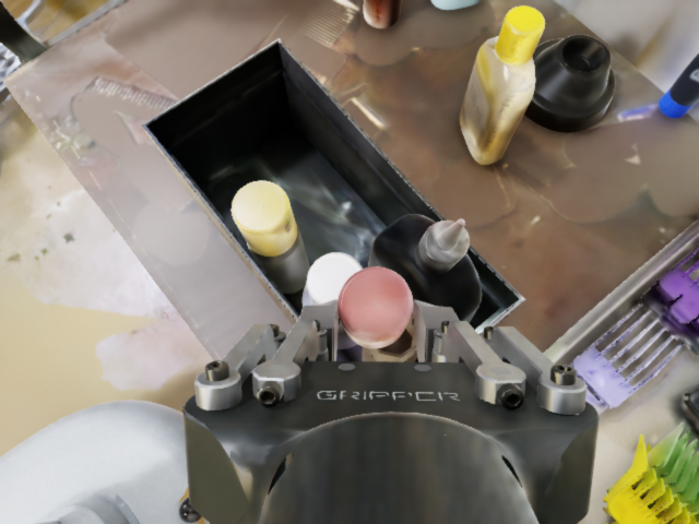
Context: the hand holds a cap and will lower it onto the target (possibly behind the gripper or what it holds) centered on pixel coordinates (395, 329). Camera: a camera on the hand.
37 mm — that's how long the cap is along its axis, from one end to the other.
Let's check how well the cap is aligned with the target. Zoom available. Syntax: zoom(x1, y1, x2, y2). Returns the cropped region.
zoom(310, 220, 480, 390)
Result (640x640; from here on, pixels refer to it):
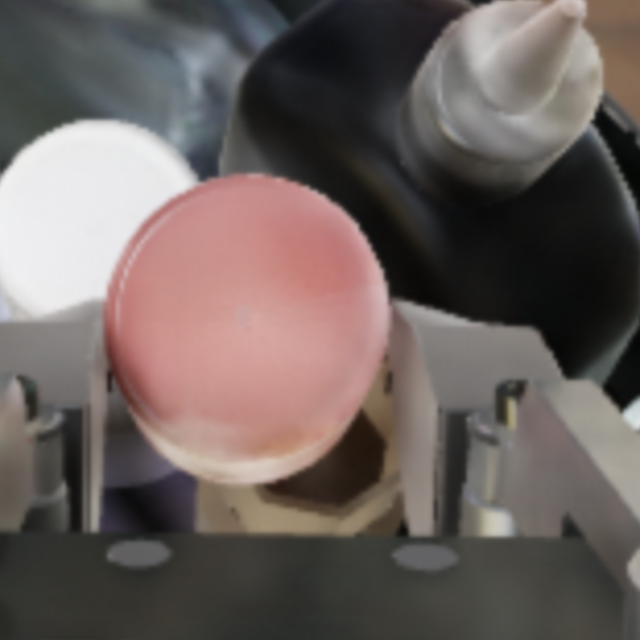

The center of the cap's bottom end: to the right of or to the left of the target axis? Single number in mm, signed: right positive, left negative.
-9.8

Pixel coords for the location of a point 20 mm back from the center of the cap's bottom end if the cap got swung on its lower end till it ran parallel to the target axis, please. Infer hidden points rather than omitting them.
(249, 319)

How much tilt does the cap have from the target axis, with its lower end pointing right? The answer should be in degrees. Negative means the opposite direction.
0

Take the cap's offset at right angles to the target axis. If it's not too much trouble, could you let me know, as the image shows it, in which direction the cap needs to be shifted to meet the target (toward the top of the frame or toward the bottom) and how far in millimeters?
Toward the bottom of the frame, 5.9 mm

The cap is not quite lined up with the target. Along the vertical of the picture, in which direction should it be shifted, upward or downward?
Downward

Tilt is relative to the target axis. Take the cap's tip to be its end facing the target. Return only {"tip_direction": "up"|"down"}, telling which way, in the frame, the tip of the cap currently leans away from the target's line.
{"tip_direction": "up"}

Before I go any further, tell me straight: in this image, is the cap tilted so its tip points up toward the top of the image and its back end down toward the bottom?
Yes

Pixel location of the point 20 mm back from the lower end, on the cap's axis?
(249, 334)

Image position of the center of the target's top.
(321, 414)

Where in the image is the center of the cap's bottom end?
(244, 357)

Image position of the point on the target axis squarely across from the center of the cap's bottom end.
(324, 404)

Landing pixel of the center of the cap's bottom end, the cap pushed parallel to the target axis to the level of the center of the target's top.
(243, 368)
